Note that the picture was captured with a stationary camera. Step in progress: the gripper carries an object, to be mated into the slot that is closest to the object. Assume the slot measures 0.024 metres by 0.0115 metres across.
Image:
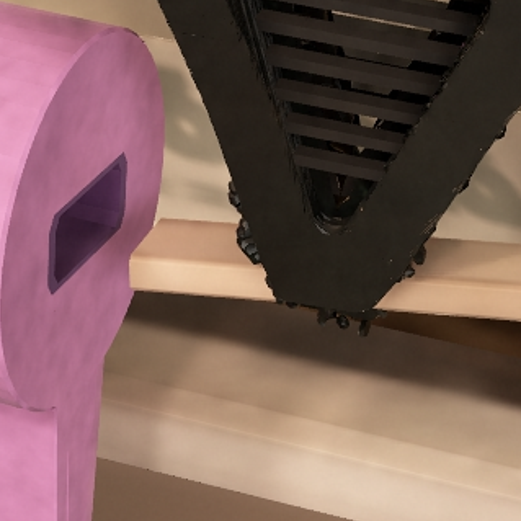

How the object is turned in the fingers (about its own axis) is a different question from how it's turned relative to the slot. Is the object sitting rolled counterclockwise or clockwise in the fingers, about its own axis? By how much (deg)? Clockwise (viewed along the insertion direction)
clockwise, 6 deg
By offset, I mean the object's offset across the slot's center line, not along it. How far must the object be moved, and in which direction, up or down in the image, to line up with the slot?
3 mm up
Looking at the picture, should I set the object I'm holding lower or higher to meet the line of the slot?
higher
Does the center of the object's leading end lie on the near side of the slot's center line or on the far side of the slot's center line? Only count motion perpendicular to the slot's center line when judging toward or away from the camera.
near side
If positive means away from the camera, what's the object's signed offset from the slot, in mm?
-3 mm
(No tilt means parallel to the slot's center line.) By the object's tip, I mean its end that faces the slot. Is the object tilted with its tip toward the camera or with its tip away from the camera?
It's tilted 3° with its tip toward the camera.
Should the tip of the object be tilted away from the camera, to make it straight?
Yes
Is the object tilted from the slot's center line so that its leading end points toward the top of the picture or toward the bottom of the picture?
down
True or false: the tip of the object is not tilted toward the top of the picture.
True
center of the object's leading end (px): (147, 253)
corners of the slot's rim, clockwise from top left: (55, 219), (121, 159), (118, 223), (54, 287)
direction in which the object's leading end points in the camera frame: [-0.97, -0.08, 0.21]
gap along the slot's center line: 12 mm
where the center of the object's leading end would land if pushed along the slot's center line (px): (76, 235)
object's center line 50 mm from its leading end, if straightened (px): (464, 330)
